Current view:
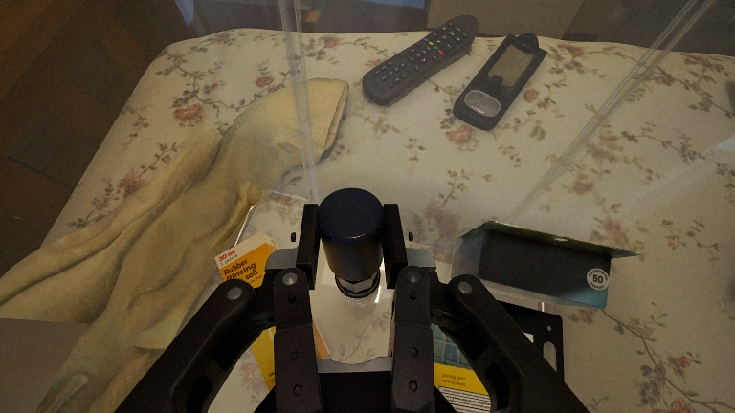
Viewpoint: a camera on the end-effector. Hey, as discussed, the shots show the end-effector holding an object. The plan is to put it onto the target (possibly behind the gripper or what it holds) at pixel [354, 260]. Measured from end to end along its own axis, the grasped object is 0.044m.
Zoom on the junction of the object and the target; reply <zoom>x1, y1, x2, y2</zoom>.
<zoom>310, 200, 420, 310</zoom>
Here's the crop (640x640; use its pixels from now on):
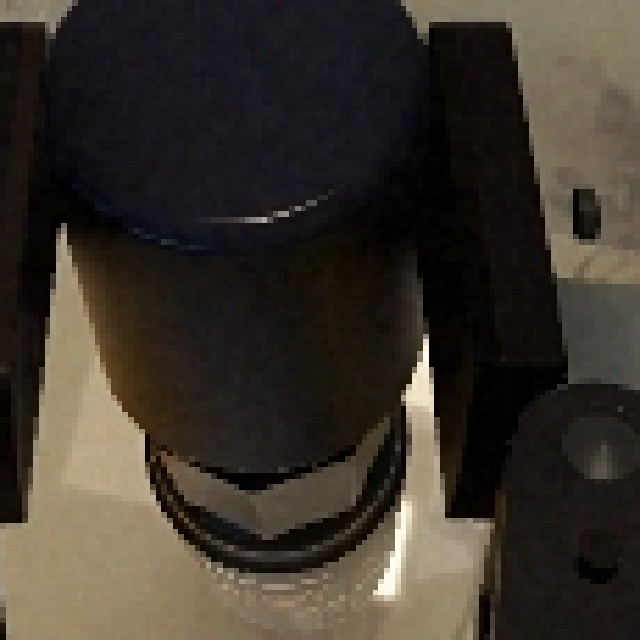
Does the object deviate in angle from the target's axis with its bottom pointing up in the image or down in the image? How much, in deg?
down, 13°
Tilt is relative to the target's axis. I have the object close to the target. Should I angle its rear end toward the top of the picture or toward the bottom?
Bottom
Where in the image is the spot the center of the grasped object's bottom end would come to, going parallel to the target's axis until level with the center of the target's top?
(263, 328)
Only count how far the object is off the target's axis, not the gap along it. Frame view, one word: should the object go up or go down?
down
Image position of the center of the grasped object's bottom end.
(261, 318)
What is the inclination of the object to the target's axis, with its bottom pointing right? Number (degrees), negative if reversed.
1
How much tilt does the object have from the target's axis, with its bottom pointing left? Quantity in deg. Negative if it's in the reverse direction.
-1
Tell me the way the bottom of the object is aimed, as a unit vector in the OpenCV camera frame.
[0.03, 0.61, 0.79]
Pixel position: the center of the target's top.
(261, 355)
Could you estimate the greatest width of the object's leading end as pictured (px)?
329 px
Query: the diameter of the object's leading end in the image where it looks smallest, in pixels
291 px
